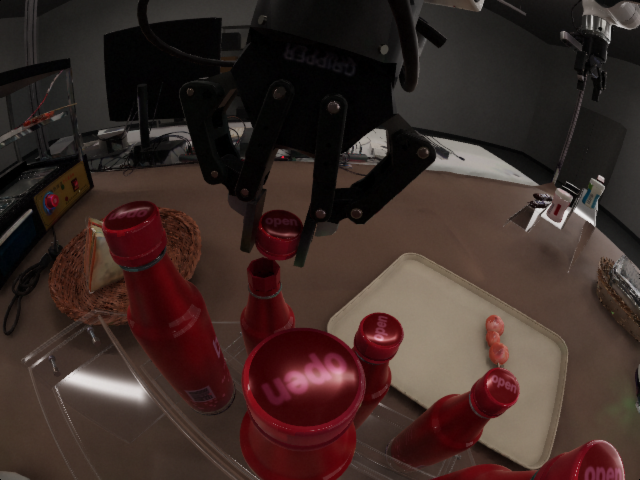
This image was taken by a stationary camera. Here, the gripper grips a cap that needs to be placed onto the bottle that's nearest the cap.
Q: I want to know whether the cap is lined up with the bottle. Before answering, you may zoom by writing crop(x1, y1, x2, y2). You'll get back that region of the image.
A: crop(220, 190, 350, 320)
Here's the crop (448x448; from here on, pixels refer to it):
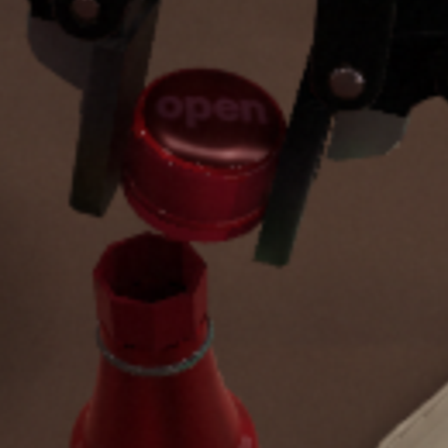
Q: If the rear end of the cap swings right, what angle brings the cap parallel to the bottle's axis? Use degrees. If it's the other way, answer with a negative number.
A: -8
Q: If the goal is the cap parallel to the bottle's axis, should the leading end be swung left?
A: no
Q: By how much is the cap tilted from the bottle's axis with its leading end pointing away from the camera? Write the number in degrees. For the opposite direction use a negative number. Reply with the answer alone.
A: 11
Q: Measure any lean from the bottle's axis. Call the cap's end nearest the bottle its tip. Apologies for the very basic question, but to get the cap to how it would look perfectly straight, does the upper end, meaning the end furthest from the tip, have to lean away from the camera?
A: Yes
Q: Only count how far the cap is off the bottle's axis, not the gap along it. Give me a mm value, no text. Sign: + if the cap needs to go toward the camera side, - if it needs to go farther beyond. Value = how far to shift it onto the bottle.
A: -5.7
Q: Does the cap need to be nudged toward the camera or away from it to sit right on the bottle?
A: Away from it
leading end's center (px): [198, 181]
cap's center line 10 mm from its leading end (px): [205, 144]
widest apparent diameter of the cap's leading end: 155 px
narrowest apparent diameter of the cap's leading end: 114 px
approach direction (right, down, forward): [-0.09, 0.81, 0.58]
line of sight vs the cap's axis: 43°
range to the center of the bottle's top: 20.0 cm
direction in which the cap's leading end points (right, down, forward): [-0.25, 0.67, 0.70]
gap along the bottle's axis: 26.5 mm
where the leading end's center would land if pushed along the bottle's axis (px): [199, 285]
